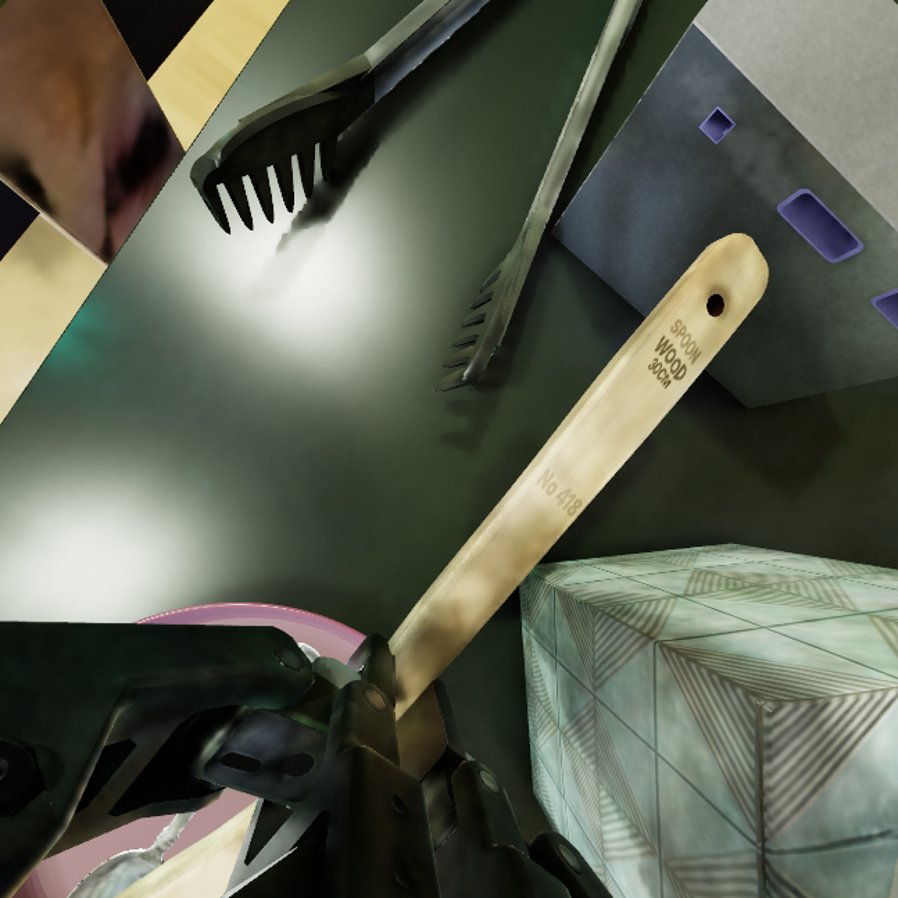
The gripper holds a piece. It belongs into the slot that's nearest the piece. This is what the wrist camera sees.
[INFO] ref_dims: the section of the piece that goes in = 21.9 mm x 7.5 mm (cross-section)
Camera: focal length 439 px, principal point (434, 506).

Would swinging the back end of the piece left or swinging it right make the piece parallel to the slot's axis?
Right
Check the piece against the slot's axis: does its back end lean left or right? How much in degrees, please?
Left, 3°
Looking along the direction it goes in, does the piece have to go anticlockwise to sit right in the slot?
Yes
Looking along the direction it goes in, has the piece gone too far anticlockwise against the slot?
No
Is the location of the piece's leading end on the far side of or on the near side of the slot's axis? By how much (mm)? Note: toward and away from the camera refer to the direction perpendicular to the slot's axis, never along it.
Near side, 6 mm
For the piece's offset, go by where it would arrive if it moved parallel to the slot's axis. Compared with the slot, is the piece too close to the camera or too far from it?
Too close
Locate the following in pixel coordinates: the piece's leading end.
(750, 252)
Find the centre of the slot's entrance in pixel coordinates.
(819, 227)
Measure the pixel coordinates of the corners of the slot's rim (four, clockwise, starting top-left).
(778, 210), (807, 190), (861, 245), (830, 261)
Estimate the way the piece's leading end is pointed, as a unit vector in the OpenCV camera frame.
[0.64, -0.77, 0.04]
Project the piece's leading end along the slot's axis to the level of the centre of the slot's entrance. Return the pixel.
(790, 196)
